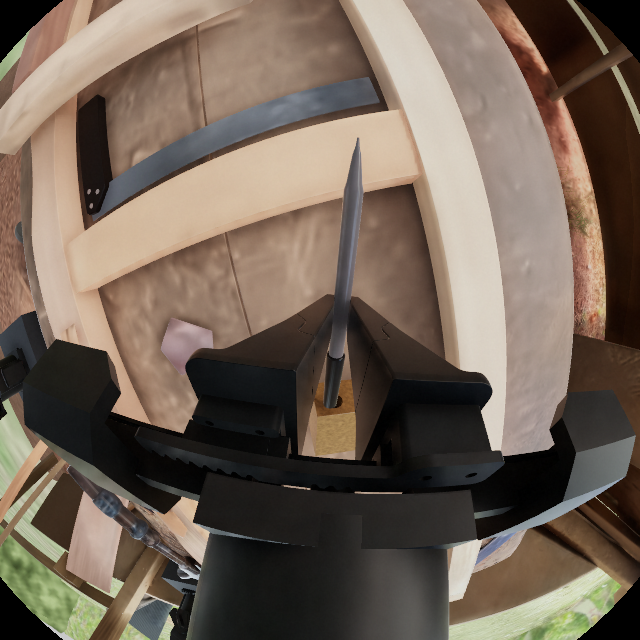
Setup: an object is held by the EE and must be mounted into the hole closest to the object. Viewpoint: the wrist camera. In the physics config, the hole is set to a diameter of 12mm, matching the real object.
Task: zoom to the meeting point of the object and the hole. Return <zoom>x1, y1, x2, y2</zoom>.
<zoom>270, 340, 370, 440</zoom>
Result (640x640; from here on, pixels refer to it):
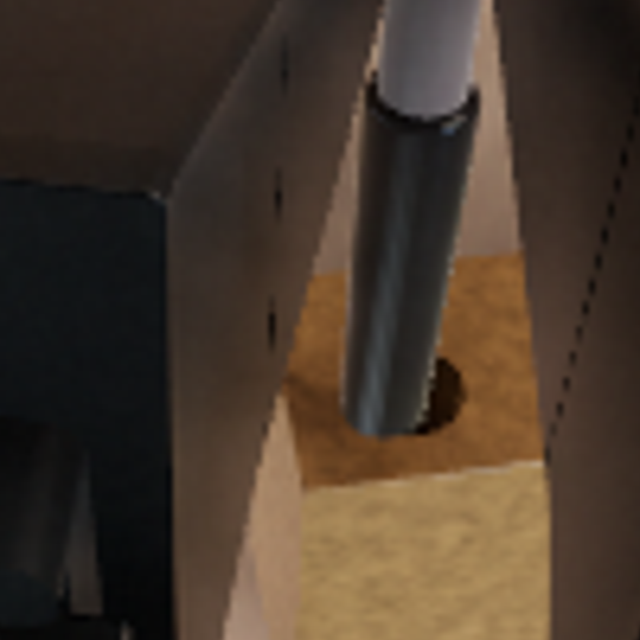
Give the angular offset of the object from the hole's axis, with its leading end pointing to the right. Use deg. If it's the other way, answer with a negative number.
-0.9
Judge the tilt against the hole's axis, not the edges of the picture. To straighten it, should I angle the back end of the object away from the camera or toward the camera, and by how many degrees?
Away from the camera, 1.5 degrees
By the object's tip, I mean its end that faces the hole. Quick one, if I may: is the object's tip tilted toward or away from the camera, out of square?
Away
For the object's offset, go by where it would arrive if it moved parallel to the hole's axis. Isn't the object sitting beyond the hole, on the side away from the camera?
No
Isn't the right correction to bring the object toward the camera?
No
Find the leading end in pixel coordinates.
(381, 413)
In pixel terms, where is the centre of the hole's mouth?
(406, 390)
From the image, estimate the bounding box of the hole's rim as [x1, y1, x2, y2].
[345, 345, 466, 437]
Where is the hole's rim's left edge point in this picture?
(346, 384)
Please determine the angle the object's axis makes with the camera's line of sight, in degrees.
37.5°
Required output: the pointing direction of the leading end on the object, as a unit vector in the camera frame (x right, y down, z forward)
[-0.05, 0.81, 0.58]
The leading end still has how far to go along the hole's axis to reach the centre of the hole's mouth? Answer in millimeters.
4.4 mm
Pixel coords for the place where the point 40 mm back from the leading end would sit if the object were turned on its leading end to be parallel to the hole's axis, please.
(412, 108)
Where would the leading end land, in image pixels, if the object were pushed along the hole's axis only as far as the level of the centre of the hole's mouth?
(378, 441)
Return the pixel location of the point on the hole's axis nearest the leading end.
(409, 362)
